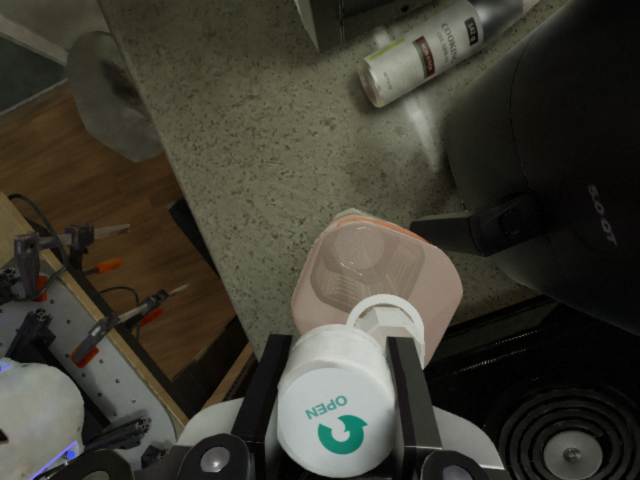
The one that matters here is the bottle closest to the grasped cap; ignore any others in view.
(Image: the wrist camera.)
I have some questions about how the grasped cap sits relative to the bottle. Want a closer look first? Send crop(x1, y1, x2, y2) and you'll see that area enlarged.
crop(210, 230, 460, 480)
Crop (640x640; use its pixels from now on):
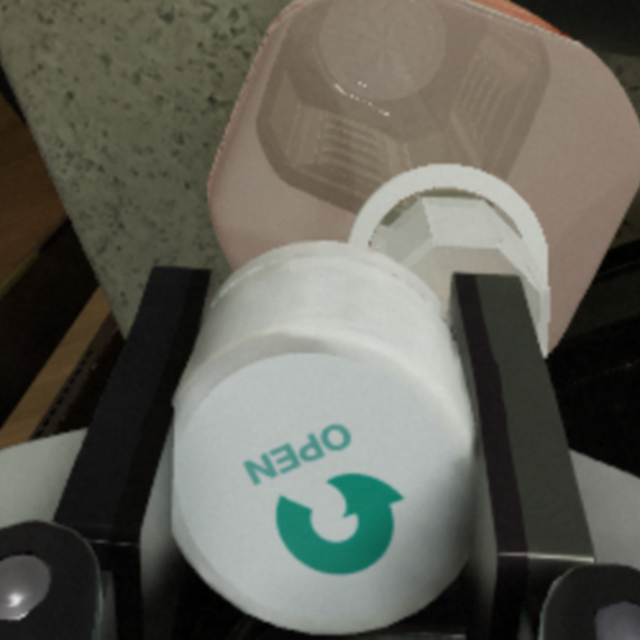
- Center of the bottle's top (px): (463, 318)
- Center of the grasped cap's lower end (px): (328, 369)
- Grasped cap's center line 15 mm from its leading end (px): (324, 445)
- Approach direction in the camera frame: [0.08, -0.12, 0.99]
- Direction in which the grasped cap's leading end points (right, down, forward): [0.07, -0.10, 0.99]

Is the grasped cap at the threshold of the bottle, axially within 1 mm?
No
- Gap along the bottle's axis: 22.4 mm
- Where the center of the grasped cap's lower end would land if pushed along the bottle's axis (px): (333, 289)
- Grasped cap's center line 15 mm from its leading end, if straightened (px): (323, 447)

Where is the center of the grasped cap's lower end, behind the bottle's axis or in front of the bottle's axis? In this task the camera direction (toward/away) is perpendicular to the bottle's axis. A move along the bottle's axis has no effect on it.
In front

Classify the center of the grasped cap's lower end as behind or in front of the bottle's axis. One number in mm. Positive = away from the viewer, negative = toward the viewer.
-5.8

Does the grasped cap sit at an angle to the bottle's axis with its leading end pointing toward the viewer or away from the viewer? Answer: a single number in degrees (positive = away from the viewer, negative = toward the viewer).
+1

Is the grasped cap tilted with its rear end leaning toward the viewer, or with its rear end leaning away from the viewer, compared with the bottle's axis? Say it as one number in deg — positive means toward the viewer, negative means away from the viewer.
+1
